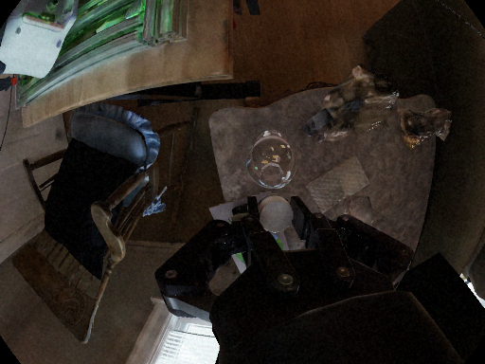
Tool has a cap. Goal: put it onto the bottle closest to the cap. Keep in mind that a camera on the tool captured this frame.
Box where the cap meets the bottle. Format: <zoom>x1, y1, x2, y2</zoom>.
<zoom>220, 160, 340, 280</zoom>
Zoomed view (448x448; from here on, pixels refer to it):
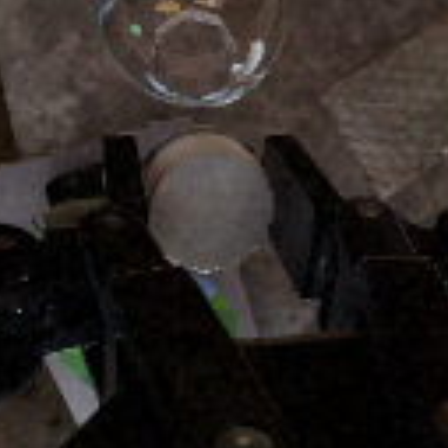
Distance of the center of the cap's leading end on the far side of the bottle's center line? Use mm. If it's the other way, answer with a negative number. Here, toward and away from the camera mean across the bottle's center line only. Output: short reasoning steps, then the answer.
Leading end at (199, 189), bottle at (193, 59)
Gap along the axis ≈ 47.6 mm
Pushed straight on, it lands at (199, 109)
Its miss has a component of 49.9 px further from the camera
Scale that way ≈ 3.28 px/mm
Offset = 49.9 / 3.28 = 15.2 mm
Answer: 15.2
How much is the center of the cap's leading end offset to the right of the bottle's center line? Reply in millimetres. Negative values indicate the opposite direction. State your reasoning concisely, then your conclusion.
Leading end at (199, 189), bottle at (193, 59)
Gap along the axis ≈ 47.6 mm
Pushed straight on, it lands at (199, 109)
Its miss has a component of 6.5 px to the right
Scale that way ≈ 3.47 px/mm
Offset = 6.5 / 3.47 = 1.9 mm
Answer: 1.9
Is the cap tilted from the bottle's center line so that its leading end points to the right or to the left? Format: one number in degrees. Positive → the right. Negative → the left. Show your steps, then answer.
Leading end at (199, 189)
10 mm back along its center line: (207, 204)
If it were straight, that would be at (199, 211)
The difference has a component of 7.6 px to the right
At about 4.54 px/mm, that's 7.6 / 4.54 = 1.7 mm
Its rear end leans asin(1.7 / 10) = 10° that way, so its leading end points to the left
Answer: -10
